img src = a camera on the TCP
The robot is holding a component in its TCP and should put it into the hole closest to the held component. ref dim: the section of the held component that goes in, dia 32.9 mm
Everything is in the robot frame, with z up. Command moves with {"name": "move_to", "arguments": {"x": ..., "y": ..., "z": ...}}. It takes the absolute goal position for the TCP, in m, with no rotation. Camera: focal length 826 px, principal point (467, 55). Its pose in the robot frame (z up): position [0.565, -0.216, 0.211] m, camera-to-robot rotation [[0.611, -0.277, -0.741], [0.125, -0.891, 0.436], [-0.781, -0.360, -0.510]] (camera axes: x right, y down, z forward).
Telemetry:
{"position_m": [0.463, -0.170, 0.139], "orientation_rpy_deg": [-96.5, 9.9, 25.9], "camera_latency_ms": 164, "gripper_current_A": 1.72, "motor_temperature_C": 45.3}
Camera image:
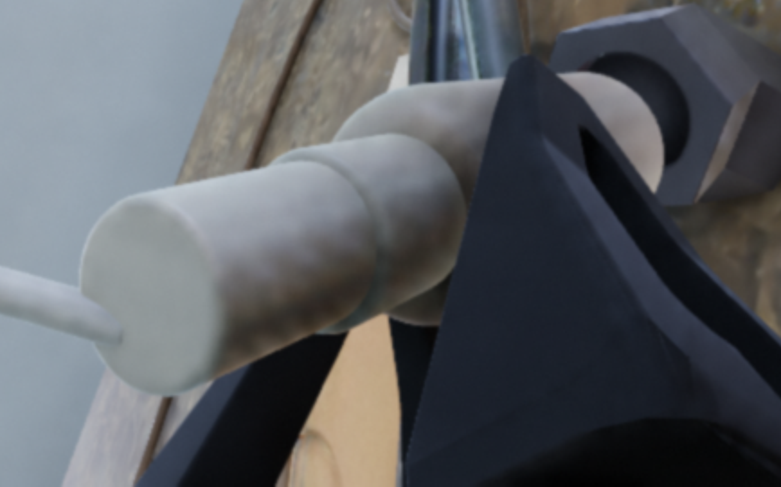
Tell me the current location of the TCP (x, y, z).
[0.463, -0.170, 0.139]
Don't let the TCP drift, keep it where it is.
{"name": "move_to", "arguments": {"x": 0.463, "y": -0.170, "z": 0.139}}
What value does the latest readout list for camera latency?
164 ms
